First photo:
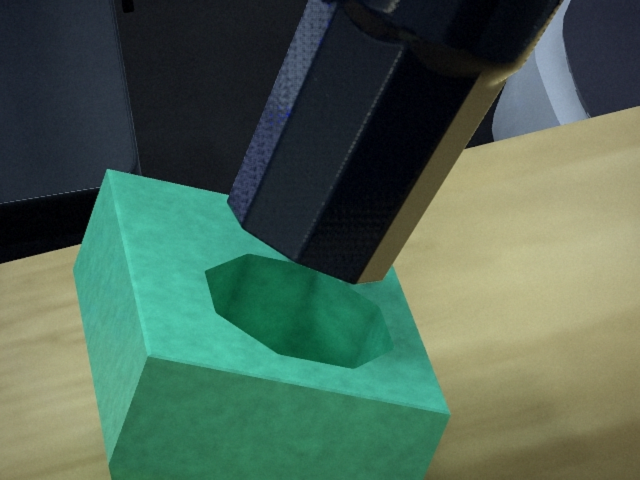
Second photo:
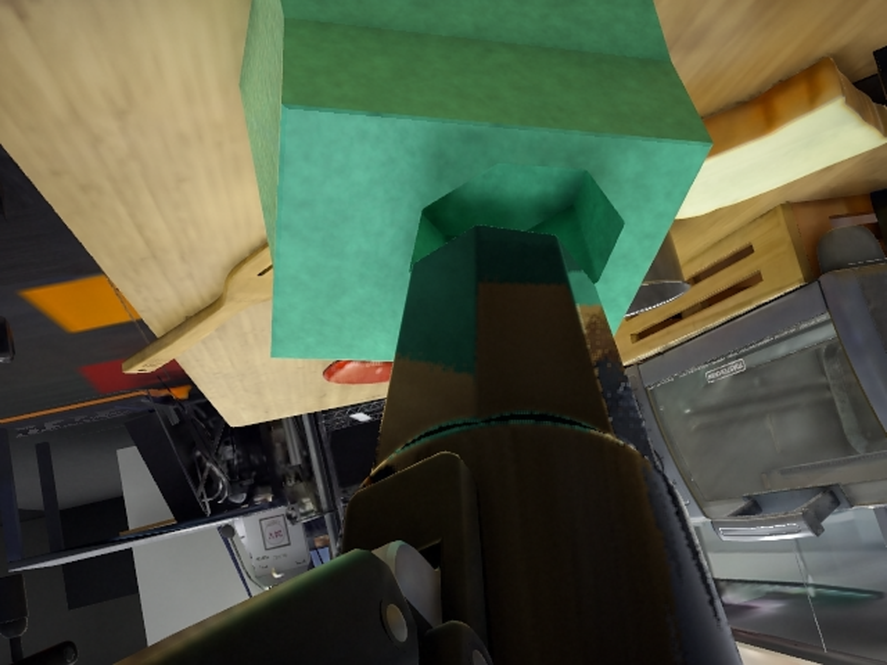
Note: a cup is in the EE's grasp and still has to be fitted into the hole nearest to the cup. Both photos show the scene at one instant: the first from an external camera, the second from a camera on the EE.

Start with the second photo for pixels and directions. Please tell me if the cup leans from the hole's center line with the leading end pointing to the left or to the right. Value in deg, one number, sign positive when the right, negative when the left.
4
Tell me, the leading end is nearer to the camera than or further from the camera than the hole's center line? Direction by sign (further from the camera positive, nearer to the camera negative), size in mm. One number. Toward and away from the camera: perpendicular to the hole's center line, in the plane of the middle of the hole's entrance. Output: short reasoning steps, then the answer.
The second photo: leading end at (497, 305), hole at (515, 247)
The first photo: leading end at (303, 242), hole at (299, 309)
Let g be the gap along the axis, d the offset away from the second photo's camera, and s the offset to the right in the second photo
s ≈ -8.5 mm
In the second photo it looks 14.3 mm out along the axis: 0.71 g + 0.7 d + 0.02 s = 14.3
In the first photo it looks 20.0 mm out along the axis: 0.89 g - 0.31 d - 0.34 s = 20.0
Solving: g = 19.5 mm, d = 0.9 mm
Answer: 0.9
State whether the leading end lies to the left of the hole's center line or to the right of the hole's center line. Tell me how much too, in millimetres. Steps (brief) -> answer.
Leading end at (497, 305), hole at (515, 247)
Gap along the axis ≈ 19.6 mm
Pushed straight in, it lands at (487, 256)
Its miss has a component of 29.0 px to the left
Scale that way ≈ 3.42 px/mm
Offset = 29.0 / 3.42 = 8.5 mm
Answer: Left, 8.5 mm
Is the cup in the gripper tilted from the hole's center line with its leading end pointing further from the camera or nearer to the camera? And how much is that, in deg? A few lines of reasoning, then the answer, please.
If it were straight, the cup would be seen about 49° from end-on
It's seen about 37° from end-on
Its back end leans 49 - 37 = 12° nearer to the camera, so its leading end points further from the camera
Answer: Further, 12°
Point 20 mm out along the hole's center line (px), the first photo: (320, 256)
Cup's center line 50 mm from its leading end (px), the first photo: (375, 102)
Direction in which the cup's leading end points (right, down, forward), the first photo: [-0.44, 0.86, 0.25]
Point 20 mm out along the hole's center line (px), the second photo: (527, 297)
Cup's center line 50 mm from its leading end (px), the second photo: (506, 435)
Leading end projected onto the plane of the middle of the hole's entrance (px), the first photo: (283, 294)
